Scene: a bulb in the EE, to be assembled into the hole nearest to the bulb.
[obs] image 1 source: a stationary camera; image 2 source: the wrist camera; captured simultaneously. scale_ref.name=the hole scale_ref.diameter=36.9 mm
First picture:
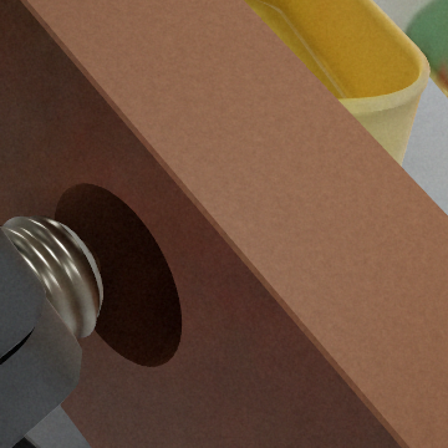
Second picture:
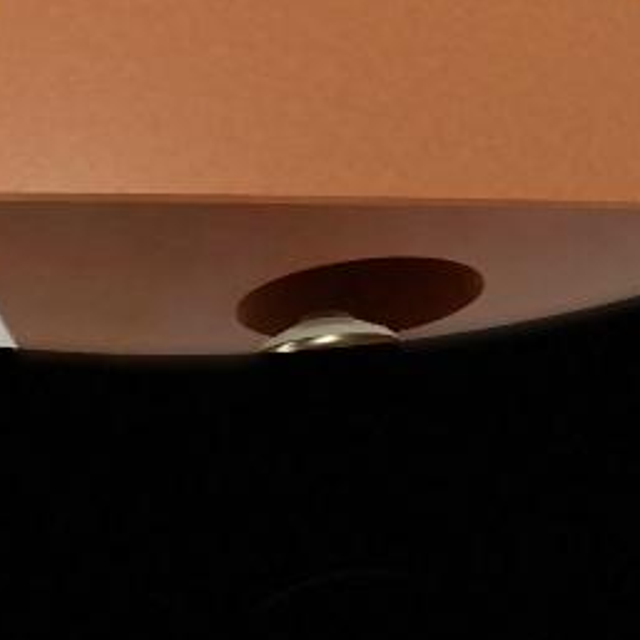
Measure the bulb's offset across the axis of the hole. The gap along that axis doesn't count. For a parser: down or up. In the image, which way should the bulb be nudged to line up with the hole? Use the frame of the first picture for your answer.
down
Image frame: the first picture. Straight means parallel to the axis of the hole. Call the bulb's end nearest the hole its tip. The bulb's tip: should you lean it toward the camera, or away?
away
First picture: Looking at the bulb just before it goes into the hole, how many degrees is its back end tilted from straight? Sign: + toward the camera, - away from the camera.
-2°
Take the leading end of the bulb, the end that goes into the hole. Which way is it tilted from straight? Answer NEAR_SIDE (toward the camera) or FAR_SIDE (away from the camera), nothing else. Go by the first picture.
NEAR_SIDE
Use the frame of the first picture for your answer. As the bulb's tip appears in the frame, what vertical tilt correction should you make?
Tip tilted down
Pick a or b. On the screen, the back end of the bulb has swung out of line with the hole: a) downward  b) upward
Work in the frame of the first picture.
a
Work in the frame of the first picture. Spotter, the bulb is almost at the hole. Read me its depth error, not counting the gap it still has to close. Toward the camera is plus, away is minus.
-2.1 mm
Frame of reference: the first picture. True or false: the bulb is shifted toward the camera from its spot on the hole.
False
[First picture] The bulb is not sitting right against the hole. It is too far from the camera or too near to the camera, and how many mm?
Too far from the camera, by 2.1 mm.
